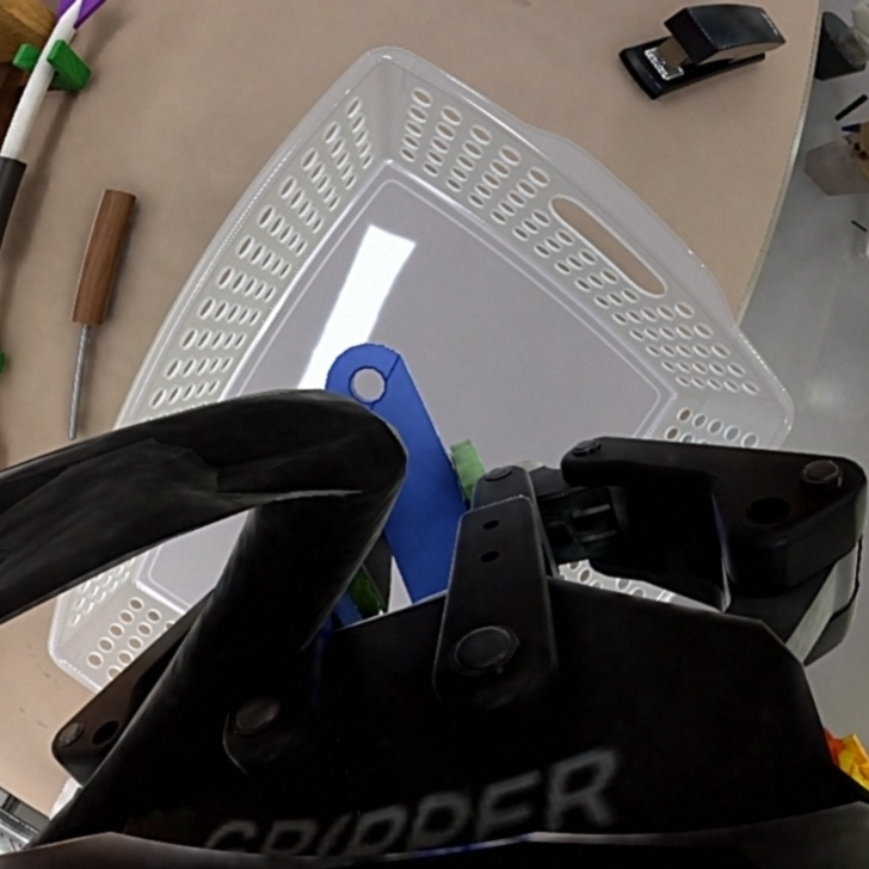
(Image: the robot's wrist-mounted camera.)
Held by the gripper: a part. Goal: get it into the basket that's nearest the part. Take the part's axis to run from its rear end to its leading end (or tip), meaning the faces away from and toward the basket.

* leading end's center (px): (421, 517)
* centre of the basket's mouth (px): (394, 568)
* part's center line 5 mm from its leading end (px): (421, 523)
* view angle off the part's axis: 21°
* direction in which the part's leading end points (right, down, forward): [0.00, -0.24, 0.97]
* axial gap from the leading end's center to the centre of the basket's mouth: 3.6 mm
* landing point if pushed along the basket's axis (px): (421, 513)
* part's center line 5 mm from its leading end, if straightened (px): (423, 524)
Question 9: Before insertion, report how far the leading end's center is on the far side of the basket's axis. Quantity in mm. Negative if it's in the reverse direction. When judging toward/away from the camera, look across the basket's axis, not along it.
-19.1
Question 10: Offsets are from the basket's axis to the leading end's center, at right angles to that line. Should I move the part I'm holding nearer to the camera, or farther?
I should move it farther.
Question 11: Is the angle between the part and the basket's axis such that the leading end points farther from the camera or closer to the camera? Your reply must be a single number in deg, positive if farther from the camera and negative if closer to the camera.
2
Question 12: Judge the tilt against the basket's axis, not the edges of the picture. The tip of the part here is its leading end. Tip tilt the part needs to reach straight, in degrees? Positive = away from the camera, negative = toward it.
-2°
